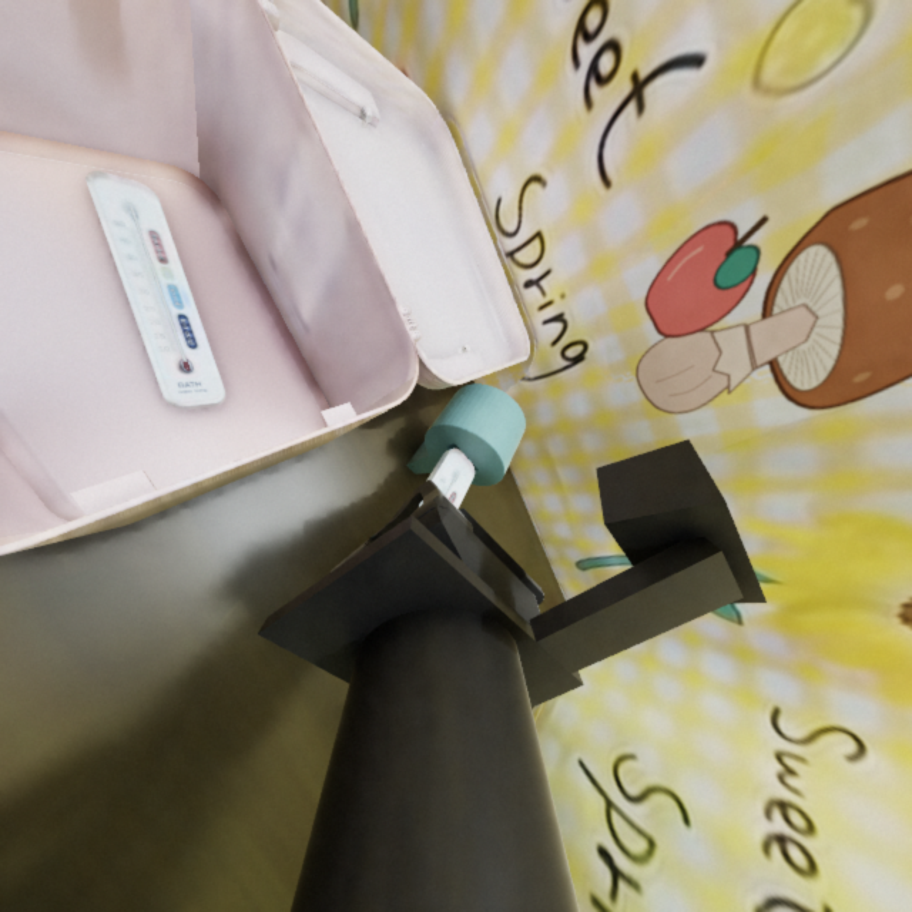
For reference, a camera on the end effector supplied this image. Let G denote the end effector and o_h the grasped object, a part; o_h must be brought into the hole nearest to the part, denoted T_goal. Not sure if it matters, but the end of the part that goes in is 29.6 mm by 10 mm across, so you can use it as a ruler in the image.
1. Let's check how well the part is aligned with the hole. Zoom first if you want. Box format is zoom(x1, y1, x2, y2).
zoom(390, 380, 540, 530)
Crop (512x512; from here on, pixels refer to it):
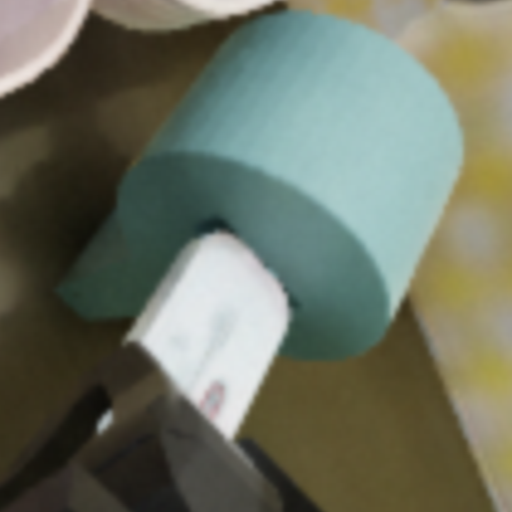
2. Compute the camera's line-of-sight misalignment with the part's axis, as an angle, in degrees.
53
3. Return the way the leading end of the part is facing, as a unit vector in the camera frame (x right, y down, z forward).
[0.40, -0.69, 0.60]
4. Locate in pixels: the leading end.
(247, 265)
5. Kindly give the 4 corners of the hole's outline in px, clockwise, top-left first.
(188, 225), (220, 215), (303, 308), (269, 313)
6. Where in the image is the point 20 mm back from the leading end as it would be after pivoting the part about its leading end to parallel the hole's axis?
(208, 331)
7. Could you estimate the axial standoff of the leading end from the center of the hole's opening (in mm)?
0.8
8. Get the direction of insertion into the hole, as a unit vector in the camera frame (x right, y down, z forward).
[0.45, -0.72, 0.53]
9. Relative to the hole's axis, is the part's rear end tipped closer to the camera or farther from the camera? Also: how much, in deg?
5° closer
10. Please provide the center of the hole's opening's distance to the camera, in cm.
21.9 cm
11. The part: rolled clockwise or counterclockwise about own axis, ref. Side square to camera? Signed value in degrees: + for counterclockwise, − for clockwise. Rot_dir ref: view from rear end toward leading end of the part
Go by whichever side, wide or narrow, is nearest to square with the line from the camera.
-28
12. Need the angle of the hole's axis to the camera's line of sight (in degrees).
58
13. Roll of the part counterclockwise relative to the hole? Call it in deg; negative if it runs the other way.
2
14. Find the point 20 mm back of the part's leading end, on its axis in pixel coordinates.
(211, 329)
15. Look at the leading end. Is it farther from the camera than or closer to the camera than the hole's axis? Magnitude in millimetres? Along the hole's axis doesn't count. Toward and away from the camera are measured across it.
2.0 mm closer
